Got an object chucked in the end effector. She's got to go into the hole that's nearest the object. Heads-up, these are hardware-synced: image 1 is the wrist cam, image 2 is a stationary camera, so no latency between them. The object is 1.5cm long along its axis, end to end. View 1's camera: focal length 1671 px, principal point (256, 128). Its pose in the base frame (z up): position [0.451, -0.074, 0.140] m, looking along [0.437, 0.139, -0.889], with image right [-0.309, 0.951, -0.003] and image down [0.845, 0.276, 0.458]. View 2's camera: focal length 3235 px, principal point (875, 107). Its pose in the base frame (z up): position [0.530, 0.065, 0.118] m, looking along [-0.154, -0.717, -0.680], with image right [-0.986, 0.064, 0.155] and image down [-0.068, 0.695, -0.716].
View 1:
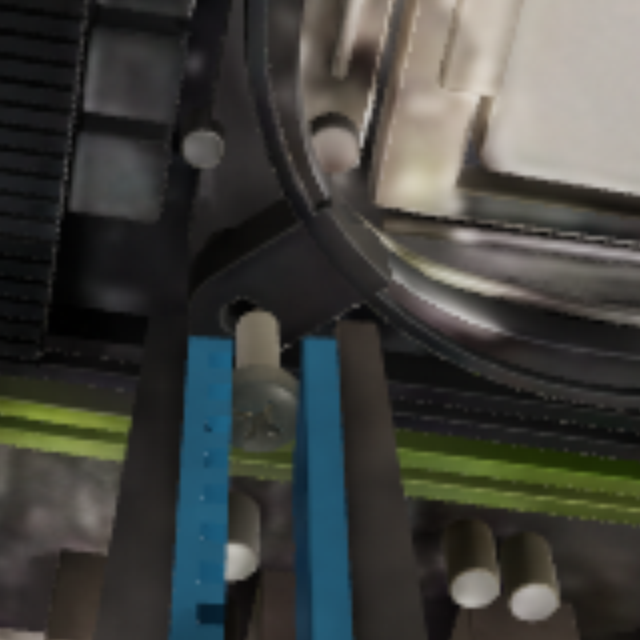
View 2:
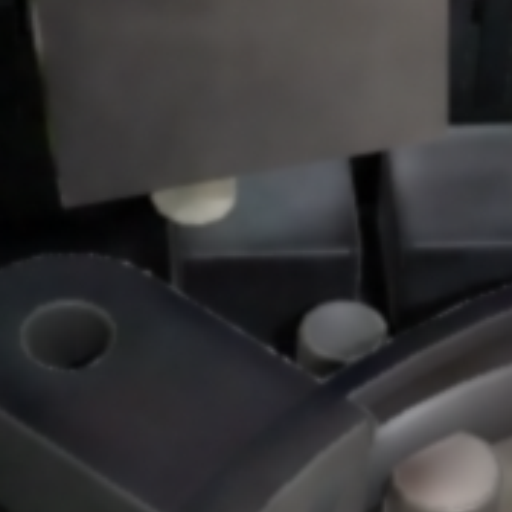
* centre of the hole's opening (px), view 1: (241, 317)
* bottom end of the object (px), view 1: (257, 324)
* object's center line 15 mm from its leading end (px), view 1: (258, 420)
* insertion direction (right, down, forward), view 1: [0.00, -0.46, 0.89]
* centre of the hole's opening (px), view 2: (68, 335)
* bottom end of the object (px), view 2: (194, 199)
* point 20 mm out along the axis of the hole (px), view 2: (61, 42)
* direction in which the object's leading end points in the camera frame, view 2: [-0.16, 0.71, 0.69]
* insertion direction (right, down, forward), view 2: [-0.16, 0.72, 0.68]
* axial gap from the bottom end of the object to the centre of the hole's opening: 10.0 mm
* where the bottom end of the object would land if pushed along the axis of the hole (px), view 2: (191, 338)
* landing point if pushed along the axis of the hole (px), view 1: (257, 270)

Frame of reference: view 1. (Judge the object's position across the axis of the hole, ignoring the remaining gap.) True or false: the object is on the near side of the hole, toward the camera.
True

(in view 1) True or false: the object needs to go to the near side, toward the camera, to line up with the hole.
False
